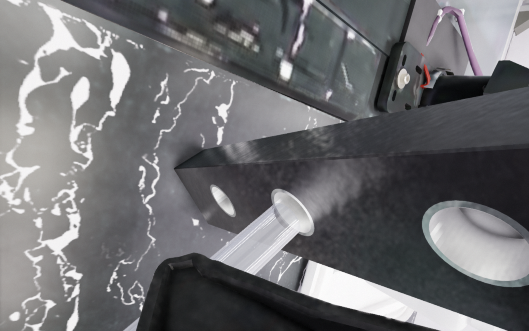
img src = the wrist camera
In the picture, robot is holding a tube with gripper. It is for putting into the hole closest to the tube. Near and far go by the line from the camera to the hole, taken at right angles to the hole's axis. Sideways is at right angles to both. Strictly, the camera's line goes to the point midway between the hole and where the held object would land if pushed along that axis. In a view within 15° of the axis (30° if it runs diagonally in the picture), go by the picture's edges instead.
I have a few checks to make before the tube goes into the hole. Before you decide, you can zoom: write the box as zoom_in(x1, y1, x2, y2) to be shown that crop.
zoom_in(220, 160, 340, 280)
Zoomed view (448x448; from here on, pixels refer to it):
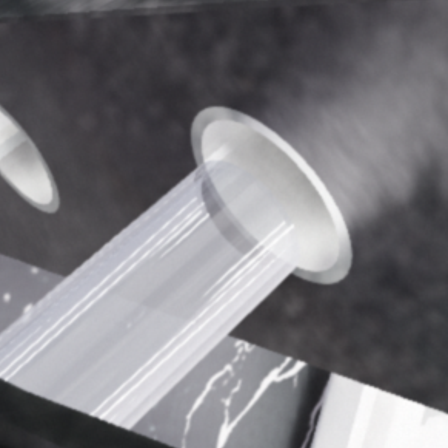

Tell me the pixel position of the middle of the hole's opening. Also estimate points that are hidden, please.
(267, 196)

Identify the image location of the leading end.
(245, 218)

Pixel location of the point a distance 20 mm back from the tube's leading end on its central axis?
(83, 364)

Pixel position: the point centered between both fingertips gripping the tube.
(29, 440)

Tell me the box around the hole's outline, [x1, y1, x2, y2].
[201, 120, 339, 271]

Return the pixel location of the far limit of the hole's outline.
(239, 221)

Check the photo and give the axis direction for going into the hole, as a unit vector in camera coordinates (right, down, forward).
[0.71, -0.52, 0.46]

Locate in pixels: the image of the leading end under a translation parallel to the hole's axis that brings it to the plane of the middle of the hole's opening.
(260, 204)

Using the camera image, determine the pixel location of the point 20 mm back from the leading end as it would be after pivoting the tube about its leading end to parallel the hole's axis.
(76, 368)

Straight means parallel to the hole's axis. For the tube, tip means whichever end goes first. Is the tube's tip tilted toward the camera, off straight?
No.

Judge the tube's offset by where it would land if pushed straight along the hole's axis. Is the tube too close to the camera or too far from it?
Too far

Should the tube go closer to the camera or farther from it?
Closer
